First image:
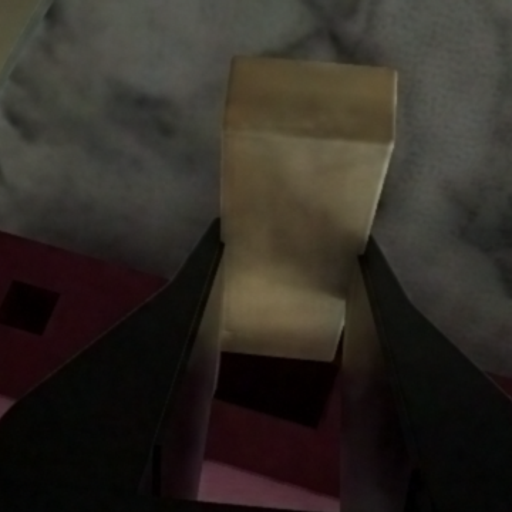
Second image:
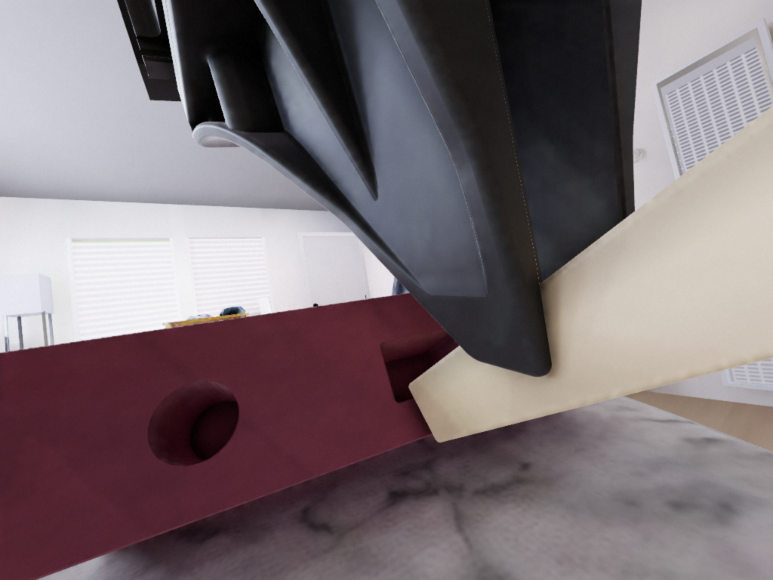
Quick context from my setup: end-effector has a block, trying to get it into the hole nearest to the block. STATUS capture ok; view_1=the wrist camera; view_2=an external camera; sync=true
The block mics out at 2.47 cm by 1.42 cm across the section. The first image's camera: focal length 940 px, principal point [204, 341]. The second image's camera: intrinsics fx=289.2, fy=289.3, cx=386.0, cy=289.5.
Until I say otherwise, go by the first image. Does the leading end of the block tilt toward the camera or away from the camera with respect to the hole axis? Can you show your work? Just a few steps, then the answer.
If it were straight, the block would be seen about 30° from end-on
It's seen about 27° from end-on
Its tail end leans 30 - 27 = 3° toward the camera, so its leading end points away from the camera
Answer: away
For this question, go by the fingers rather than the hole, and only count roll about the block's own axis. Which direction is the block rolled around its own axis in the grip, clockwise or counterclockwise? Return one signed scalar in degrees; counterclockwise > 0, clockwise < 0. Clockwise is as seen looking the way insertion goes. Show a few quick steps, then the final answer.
Across its leading end, its midline runs from [221, 323] to [335, 334]
Square in the fingers, that would run from [221, 323] to [335, 333]
So it's rolled about 1° clockwise
Answer: -1
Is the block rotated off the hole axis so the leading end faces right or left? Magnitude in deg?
3° right
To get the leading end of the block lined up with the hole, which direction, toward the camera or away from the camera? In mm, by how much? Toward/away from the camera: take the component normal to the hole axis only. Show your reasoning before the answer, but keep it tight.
The first image: leading end at [278, 328], hole at [271, 380]
The second image: leading end at [458, 391], hole at [430, 361]
Let g be the gap along the axis, d the offset away from the first image's camera, and s the offset to the right in the first image
s ≈ -1.4 mm
In the first image it looks 11.1 mm out along the axis: 0.45 g + 0.89 d + 0.01 s = 11.1
In the second image it looks 1.6 mm out along the axis: 0.49 g - 0.21 d - 0.85 s = 1.6
Solving: g = 5.1 mm, d = 9.9 mm
Answer: 9.9 mm toward
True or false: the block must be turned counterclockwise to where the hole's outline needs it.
False
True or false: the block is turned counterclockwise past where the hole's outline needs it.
True
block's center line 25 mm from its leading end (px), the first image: [286, 270]
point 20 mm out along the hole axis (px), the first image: [283, 335]
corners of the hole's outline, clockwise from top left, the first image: [223, 331], [340, 365], [322, 430], [202, 394]
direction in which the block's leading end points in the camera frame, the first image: [0.01, 0.43, 0.90]
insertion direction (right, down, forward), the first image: [-0.05, 0.47, 0.88]
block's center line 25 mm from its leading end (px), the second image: [524, 357]
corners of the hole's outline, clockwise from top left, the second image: [378, 343], [458, 326], [480, 378], [396, 403]
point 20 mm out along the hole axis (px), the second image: [466, 336]
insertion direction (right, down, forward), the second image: [-0.28, 0.47, 0.84]
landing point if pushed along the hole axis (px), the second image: [448, 394]
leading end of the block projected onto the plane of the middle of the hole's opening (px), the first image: [275, 339]
